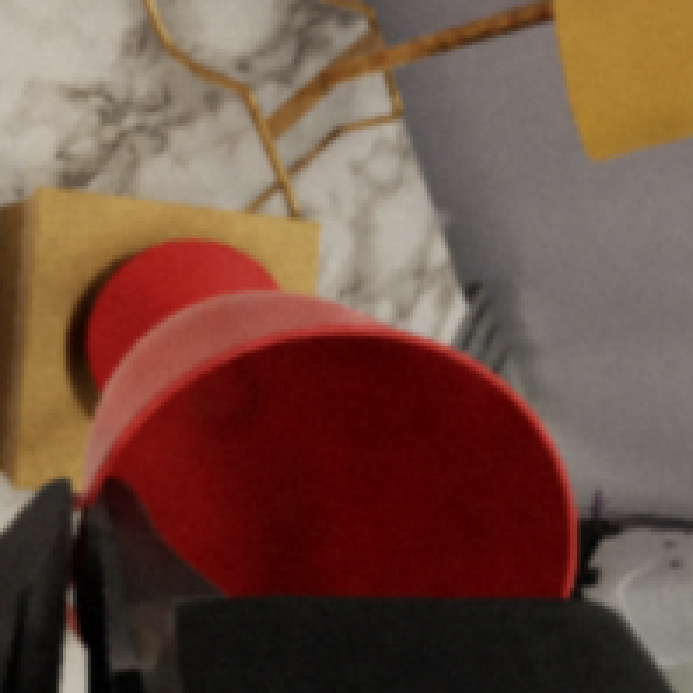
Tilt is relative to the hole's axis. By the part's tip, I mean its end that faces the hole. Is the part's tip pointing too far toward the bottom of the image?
No

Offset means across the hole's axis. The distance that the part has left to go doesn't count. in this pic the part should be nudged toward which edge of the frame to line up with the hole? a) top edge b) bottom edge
b

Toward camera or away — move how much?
3.9 mm toward the camera.

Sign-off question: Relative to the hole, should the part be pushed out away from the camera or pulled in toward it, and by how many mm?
In toward the camera, 3.9 mm

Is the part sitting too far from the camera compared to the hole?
Yes

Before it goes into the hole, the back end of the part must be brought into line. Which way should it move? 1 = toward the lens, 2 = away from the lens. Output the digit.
2

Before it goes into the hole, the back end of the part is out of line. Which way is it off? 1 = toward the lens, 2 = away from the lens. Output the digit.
1

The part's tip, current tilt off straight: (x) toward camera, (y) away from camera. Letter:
y
